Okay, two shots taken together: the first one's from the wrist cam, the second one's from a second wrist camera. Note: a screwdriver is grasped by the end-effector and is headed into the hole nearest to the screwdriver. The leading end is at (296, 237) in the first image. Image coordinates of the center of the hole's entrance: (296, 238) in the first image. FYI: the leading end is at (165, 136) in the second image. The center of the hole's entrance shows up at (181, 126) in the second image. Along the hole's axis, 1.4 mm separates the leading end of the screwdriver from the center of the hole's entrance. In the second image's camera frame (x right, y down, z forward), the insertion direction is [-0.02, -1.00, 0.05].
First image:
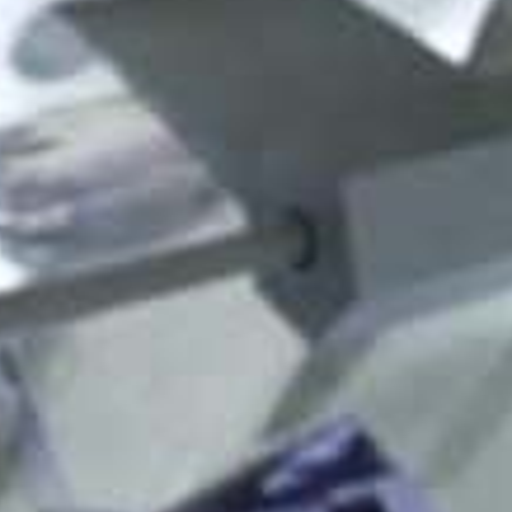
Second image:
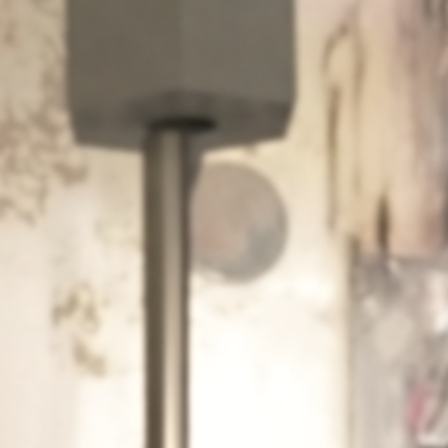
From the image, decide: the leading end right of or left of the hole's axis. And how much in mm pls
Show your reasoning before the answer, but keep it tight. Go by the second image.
Leading end at (165, 136), hole at (181, 126)
Gap along the axis ≈ 1.4 mm
Pushed straight in, it lands at (165, 121)
Its miss has a component of 15.5 px left
Scale that way ≈ 10.28 px/mm
Offset = 15.5 / 10.28 = 1.5 mm
Answer: 1.5 mm left
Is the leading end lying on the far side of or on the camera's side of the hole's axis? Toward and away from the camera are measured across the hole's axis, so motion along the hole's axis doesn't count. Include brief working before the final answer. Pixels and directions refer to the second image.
The second image: leading end at (165, 136), hole at (181, 126)
The first image: leading end at (296, 237), hole at (296, 238)
Let g be the gap along the axis, d the offset away from the second image's camera, and s the offset to the right in the second image
s ≈ -1.5 mm
In the second image it looks 0.9 mm out along the axis: 0.96 g + 0.27 d = 0.9
In the first image it looks -0.1 mm across the axis (down is positive): -0.61 d + 0.79 s = -0.1
Solving: g = 1.4 mm, d = -1.8 mm
Answer: camera's side
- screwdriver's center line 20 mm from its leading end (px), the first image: (139, 280)
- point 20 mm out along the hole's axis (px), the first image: (137, 276)
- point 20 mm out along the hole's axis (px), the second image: (184, 329)
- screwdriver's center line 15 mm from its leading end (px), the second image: (168, 288)
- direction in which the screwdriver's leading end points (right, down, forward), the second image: [-0.01, -0.99, 0.10]
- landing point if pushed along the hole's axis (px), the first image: (307, 234)
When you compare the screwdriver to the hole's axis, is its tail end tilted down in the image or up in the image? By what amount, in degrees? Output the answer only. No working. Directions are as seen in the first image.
2° down
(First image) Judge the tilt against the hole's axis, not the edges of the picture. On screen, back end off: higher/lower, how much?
Lower, 2°
